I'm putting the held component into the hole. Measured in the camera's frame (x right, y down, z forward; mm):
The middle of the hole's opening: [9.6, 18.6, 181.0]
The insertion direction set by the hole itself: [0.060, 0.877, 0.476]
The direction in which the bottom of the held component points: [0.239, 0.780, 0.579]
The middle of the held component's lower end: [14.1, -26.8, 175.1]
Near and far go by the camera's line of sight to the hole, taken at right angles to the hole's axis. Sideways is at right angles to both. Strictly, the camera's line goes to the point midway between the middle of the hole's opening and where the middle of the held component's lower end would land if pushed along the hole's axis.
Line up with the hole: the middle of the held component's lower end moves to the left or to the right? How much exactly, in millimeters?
6.3 mm left
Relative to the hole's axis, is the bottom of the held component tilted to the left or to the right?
Right
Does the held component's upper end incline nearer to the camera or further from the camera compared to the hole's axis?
Nearer
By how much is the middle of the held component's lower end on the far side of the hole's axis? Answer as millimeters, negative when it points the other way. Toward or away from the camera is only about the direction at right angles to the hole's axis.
16.8
